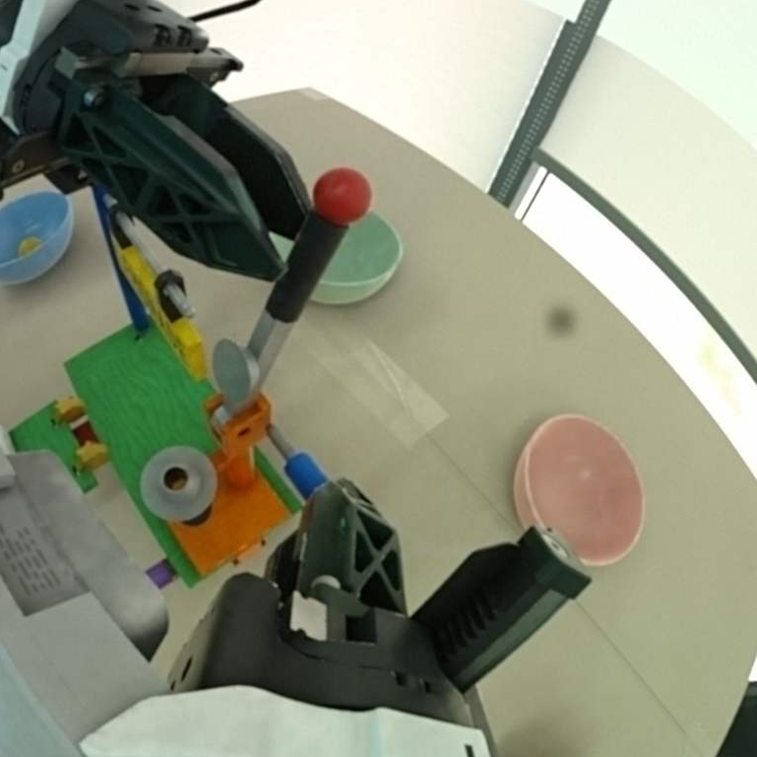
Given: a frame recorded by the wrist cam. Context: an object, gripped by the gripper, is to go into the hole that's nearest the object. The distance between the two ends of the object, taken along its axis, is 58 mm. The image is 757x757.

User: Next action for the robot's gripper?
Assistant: Swing the object's rear end 21° away from the camera, pivoting on its leading end. Move the object 10.0 mm left and 4.4 mm towards the camera. Then guide it straight in.
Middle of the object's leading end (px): (268, 426)
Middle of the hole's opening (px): (244, 433)
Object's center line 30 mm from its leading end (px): (304, 473)
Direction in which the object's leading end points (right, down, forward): [-0.56, -0.60, 0.56]
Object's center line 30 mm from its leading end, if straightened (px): (311, 481)
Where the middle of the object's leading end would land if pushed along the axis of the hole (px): (265, 421)
